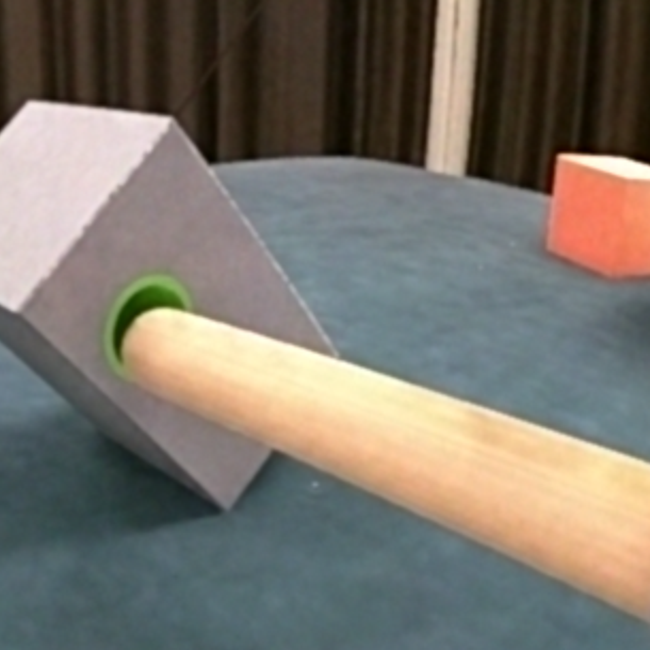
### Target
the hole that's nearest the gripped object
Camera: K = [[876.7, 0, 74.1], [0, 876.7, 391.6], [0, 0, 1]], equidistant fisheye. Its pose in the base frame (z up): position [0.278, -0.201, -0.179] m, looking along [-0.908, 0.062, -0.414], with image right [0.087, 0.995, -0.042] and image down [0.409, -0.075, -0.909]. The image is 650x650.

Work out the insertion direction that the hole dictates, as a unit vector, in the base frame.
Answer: [-0.88, -0.47, 0.00]
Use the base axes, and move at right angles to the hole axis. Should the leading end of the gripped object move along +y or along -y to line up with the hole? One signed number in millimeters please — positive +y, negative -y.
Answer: 5
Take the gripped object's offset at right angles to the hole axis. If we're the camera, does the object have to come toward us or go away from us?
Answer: away from us
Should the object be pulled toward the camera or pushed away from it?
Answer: pushed
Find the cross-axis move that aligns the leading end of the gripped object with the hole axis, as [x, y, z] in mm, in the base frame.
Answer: [-2.4, 4.5, 0.1]
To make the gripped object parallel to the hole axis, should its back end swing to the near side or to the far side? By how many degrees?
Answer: Far side, 9.9°
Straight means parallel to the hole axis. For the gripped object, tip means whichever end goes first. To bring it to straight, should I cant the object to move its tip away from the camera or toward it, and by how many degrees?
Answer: Tip toward the camera, 9.9°
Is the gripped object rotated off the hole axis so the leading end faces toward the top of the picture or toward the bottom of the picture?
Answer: Down
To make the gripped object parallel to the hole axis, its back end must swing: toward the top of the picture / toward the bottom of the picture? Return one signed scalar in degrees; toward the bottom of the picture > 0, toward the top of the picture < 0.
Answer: 3.2
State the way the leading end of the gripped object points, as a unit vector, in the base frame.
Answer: [-0.92, -0.36, -0.14]
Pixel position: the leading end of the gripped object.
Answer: (150, 346)
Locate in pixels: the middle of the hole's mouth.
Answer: (150, 330)
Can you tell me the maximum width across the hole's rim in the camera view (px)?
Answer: 93 px
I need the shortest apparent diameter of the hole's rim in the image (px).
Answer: 70 px
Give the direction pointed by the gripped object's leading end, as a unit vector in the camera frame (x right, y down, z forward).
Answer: [-0.43, -0.22, 0.87]
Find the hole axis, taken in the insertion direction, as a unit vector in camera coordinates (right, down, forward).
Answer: [-0.54, -0.33, 0.77]
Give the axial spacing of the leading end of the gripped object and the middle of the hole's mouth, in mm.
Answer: 7 mm
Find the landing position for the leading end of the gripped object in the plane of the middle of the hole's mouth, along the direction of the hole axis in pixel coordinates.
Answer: (129, 336)
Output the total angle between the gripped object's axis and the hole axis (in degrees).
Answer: 10.4°
